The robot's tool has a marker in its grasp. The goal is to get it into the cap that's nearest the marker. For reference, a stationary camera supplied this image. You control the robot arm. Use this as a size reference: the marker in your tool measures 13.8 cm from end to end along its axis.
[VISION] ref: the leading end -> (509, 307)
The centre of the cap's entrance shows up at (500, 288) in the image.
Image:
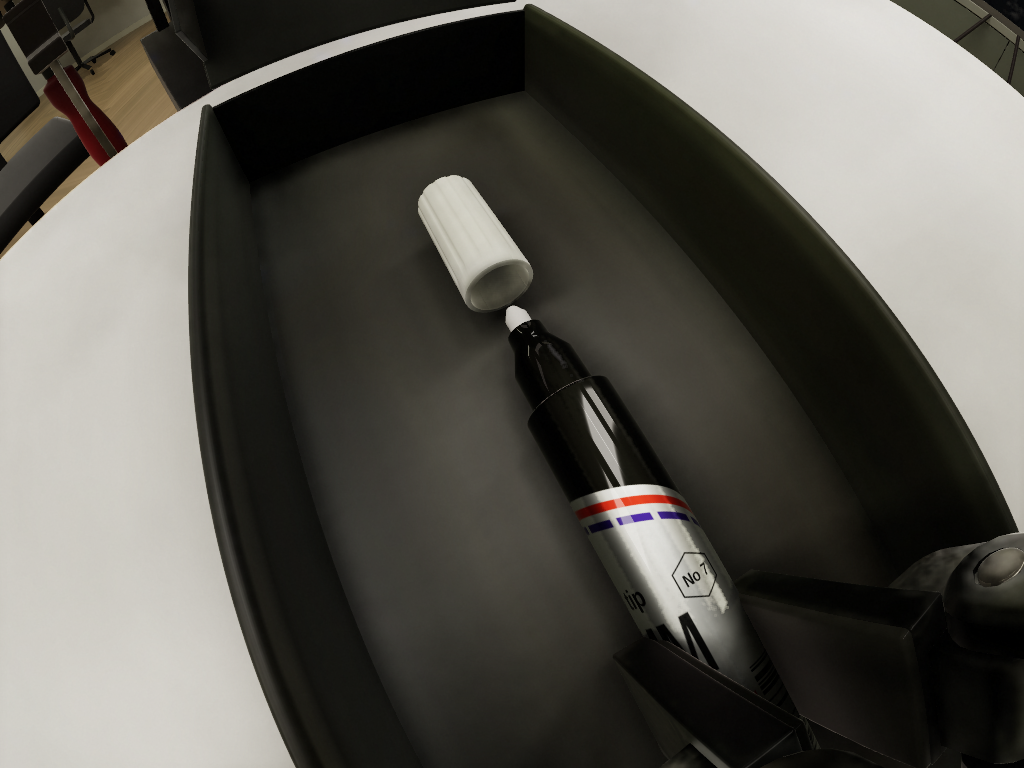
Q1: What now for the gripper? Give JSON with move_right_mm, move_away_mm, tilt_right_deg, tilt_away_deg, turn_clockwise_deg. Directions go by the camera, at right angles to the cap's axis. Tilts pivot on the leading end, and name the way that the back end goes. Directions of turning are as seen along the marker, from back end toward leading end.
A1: {"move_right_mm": 0.3, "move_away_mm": -1.5, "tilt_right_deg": -1, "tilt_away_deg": 0, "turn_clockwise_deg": 0}

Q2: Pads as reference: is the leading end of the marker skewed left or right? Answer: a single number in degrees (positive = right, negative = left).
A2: -0.1
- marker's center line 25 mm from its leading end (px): (580, 423)
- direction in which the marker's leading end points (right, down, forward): [-0.45, -0.80, 0.41]
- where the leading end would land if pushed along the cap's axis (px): (501, 292)
